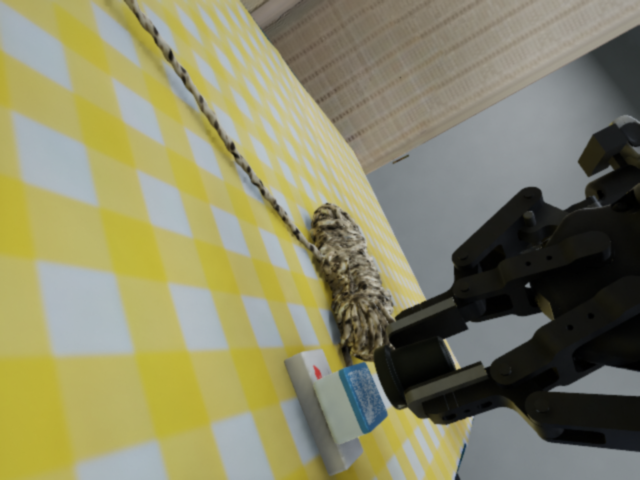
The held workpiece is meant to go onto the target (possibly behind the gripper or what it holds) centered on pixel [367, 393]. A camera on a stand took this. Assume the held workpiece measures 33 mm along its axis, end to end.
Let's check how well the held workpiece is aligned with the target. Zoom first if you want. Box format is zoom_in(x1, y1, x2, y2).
zoom_in(300, 310, 460, 470)
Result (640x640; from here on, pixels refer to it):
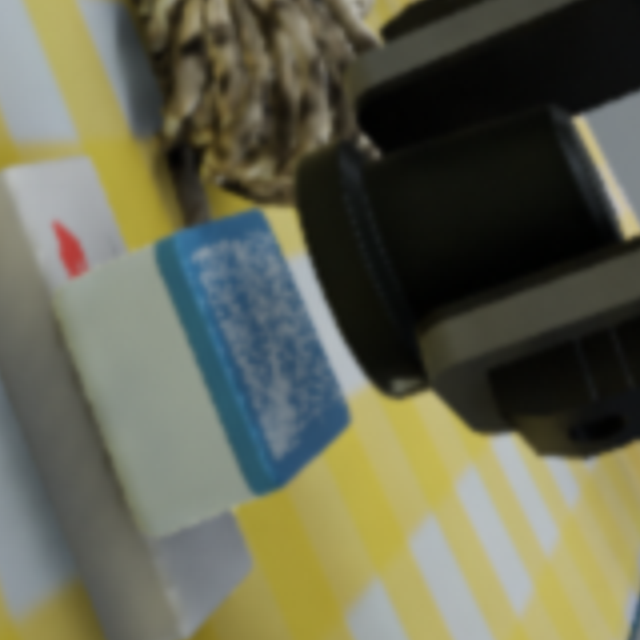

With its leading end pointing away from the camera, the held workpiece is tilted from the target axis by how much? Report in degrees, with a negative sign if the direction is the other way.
-1

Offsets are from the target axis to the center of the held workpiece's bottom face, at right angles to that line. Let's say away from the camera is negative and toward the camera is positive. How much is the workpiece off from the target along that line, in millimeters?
+6 mm

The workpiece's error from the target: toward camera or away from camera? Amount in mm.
Toward camera, 6 mm.

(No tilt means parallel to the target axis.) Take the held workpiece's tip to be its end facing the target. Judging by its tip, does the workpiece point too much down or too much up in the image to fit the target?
up

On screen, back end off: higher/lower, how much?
Lower, 2°
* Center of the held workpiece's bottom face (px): (344, 276)
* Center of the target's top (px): (271, 333)
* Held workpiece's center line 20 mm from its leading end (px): (494, 219)
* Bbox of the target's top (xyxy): [172, 203, 357, 495]
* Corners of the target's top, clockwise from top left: (172, 230), (263, 203), (357, 422), (281, 495)
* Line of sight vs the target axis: 73°
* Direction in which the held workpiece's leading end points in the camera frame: [-0.88, 0.42, 0.23]
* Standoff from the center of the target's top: 13 mm
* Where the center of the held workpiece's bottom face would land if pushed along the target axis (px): (250, 316)
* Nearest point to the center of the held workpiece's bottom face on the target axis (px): (363, 293)
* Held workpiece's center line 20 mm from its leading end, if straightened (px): (491, 213)
